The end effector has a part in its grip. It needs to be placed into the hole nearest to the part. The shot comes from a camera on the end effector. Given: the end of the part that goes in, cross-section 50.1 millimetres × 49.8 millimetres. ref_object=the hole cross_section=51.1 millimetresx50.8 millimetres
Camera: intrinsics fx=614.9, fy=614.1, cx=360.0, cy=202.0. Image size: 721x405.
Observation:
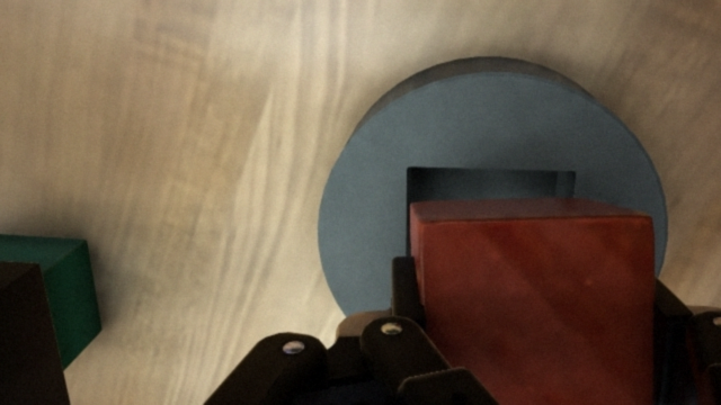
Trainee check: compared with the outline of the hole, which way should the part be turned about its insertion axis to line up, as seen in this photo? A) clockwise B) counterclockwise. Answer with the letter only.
A

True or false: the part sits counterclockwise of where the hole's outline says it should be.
True.

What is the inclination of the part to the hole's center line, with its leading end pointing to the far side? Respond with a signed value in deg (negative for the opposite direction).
+14

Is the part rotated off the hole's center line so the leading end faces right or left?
Left

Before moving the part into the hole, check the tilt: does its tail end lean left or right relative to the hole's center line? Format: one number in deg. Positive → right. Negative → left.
+7

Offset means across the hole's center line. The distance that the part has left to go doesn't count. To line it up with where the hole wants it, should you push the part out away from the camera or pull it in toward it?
Pull in

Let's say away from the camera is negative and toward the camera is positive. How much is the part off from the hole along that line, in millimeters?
-4.8 mm

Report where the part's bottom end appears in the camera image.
(495, 282)

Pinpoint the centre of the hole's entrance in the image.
(485, 245)

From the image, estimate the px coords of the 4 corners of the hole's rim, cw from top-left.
(406, 166), (577, 170), (560, 319), (405, 311)

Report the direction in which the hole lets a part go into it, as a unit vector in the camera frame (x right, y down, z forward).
[0.13, -0.35, 0.93]

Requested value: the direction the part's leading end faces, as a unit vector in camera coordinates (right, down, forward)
[0.05, -0.09, 0.99]

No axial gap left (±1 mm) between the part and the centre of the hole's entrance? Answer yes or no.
No

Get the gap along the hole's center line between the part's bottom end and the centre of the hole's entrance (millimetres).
16.4 mm

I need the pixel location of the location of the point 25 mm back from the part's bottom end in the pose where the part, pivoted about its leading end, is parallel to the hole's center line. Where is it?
(503, 328)

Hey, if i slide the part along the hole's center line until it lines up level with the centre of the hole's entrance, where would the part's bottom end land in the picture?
(491, 258)
